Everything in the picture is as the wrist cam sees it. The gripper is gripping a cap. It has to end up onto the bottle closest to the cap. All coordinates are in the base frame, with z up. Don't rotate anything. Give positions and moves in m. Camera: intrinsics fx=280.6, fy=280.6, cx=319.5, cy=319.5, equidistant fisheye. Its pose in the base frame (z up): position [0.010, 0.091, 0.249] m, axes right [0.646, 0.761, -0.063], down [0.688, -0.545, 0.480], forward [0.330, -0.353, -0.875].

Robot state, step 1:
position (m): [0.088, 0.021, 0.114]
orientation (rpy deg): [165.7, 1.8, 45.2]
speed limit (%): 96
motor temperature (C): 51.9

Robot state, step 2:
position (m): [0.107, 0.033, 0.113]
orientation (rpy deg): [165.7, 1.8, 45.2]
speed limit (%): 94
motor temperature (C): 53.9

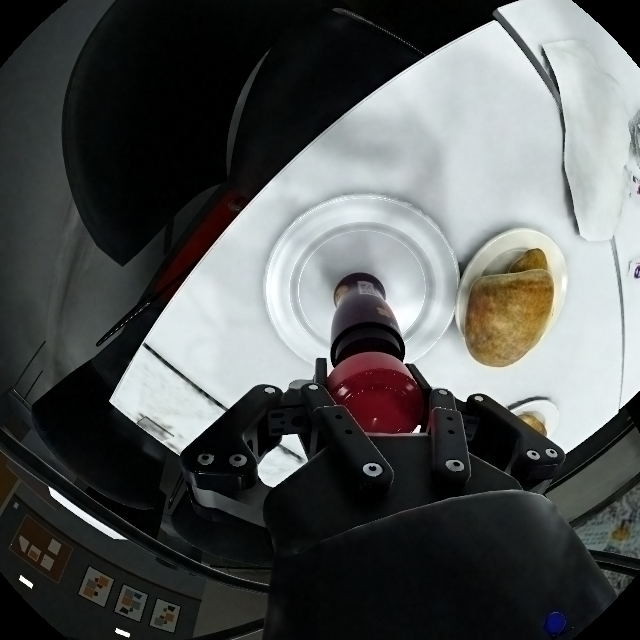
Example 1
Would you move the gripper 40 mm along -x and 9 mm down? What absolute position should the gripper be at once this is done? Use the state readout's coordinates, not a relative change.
[0.067, 0.033, 0.104]
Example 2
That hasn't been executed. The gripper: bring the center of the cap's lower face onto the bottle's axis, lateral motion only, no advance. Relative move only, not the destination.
[0.001, 0.002, 0.000]
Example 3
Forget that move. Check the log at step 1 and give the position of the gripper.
[0.088, 0.021, 0.114]
